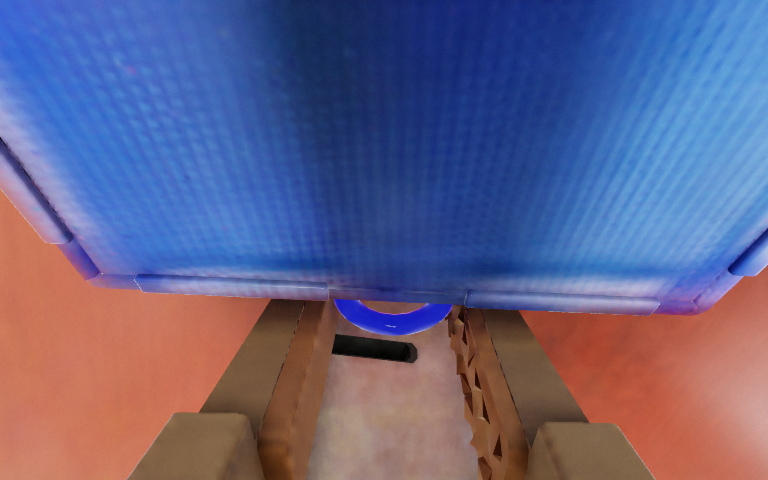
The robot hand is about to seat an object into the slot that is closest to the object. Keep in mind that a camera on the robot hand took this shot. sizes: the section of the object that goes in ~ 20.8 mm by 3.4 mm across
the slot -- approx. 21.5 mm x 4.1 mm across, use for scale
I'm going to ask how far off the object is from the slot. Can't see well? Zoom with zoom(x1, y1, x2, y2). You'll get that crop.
zoom(210, 30, 660, 480)
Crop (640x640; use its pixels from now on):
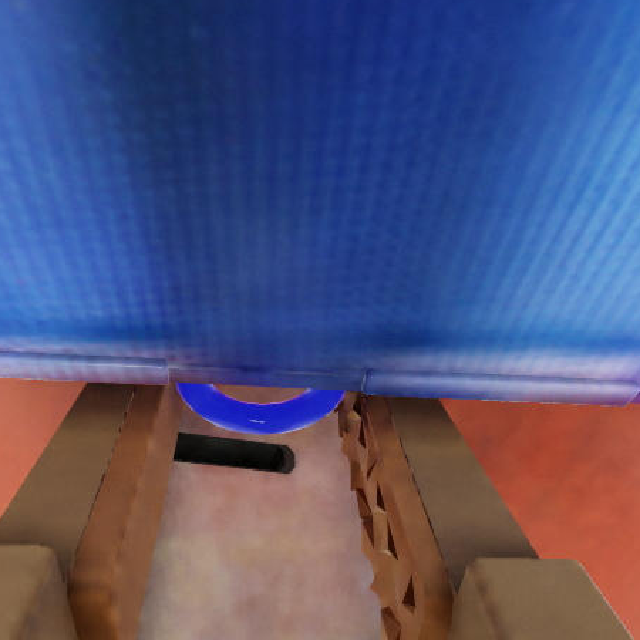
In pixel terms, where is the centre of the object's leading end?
[257, 427]
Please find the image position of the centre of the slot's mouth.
[214, 450]
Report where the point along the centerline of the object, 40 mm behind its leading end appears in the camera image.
[281, 146]
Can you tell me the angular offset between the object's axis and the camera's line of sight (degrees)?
33.8 degrees
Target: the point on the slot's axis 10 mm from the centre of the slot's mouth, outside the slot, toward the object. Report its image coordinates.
[225, 412]
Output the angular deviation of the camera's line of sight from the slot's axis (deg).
30.9 degrees
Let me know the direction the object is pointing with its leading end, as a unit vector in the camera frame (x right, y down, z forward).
[-0.04, 0.75, 0.66]
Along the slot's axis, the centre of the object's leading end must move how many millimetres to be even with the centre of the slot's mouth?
8.7 mm
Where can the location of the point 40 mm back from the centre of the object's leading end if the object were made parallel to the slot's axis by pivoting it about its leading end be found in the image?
[360, 158]
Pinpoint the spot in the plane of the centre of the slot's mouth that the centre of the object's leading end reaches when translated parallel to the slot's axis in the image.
[244, 459]
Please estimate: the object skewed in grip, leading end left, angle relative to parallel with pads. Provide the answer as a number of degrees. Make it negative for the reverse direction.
2.0
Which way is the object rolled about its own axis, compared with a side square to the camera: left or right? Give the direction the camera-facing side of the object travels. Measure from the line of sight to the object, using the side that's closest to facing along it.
right
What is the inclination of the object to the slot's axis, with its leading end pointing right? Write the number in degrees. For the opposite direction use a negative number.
9.2
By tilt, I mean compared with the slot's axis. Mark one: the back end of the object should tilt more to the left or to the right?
right
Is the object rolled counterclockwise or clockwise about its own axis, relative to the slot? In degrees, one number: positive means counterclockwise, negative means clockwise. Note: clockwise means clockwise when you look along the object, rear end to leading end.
-1.1
